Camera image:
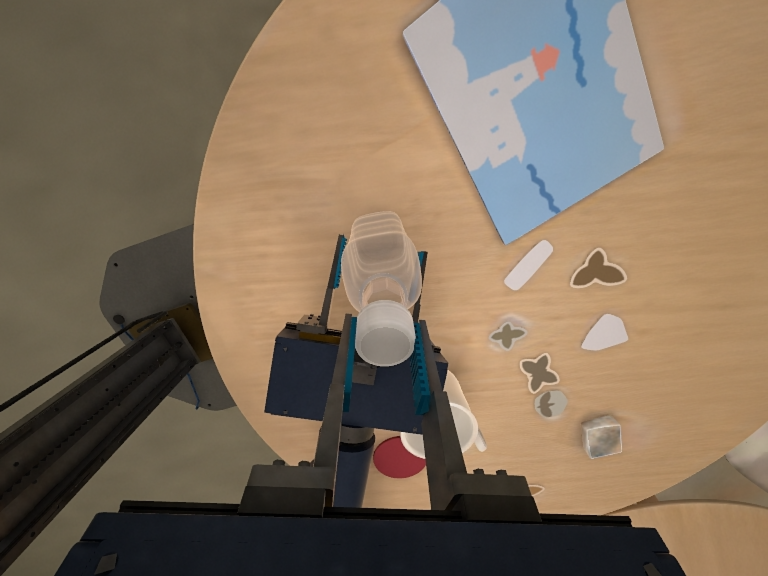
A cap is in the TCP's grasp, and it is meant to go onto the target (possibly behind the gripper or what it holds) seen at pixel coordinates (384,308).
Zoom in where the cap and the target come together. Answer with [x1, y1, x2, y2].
[340, 270, 440, 370]
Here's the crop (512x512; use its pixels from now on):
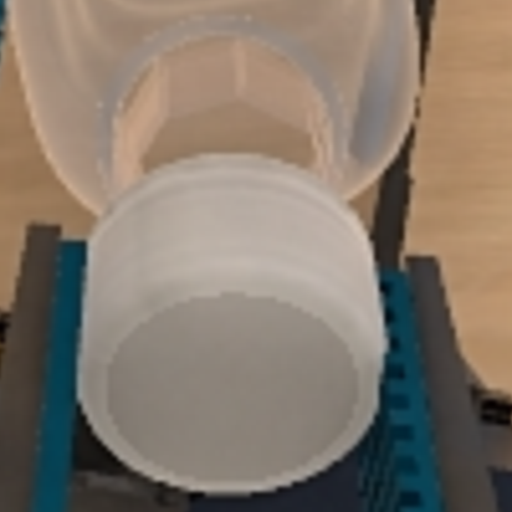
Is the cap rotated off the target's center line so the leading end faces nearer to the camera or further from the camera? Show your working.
If it were straight, the cap would be seen about 27° from end-on
It's seen about 38° from end-on
Its tail end leans 38 - 27 = 11° further from the camera, so its leading end points nearer to the camera
So: nearer
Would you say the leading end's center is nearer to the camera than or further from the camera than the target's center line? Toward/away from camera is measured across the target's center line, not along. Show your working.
Leading end at [227, 260], target at [228, 196]
Gap along the axis ≈ 10.0 mm
Pushed straight on, it lands at [225, 222]
Its miss has a component of 25.9 px further from the camera
Scale that way ≈ 7.59 px/mm
Offset = 25.9 / 7.59 = 3.4 mm
So: further
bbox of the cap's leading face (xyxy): [88, 145, 365, 364]
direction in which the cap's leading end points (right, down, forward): [-0.02, -0.53, 0.85]
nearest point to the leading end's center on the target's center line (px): [231, 232]
